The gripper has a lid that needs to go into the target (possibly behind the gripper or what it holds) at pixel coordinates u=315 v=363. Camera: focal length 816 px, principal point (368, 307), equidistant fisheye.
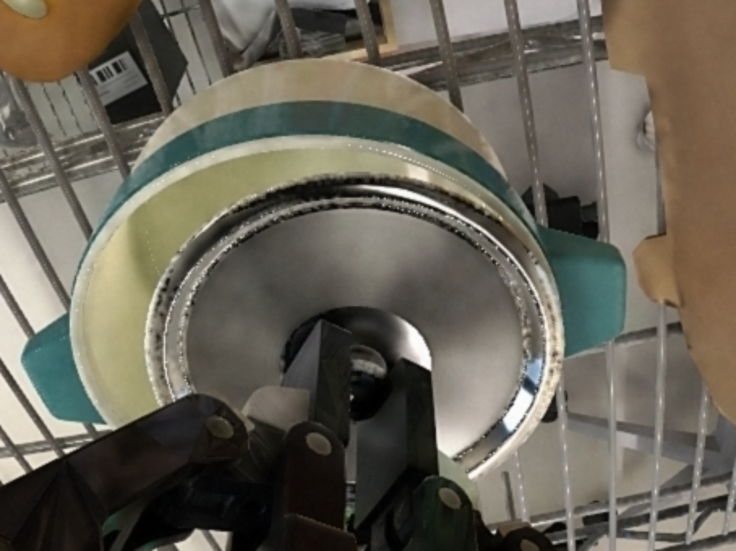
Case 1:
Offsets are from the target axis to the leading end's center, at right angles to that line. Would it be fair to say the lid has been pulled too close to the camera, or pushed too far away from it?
pulled
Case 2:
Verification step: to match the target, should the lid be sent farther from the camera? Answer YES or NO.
YES
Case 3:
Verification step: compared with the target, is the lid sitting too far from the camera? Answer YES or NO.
NO
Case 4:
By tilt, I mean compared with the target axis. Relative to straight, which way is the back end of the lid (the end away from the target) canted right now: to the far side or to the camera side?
Camera side
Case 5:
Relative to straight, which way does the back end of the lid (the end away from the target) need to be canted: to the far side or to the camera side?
Far side
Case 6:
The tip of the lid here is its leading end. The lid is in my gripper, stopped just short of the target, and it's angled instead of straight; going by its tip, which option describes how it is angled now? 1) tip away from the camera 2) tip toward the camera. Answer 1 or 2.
1
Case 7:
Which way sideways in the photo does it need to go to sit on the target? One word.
left
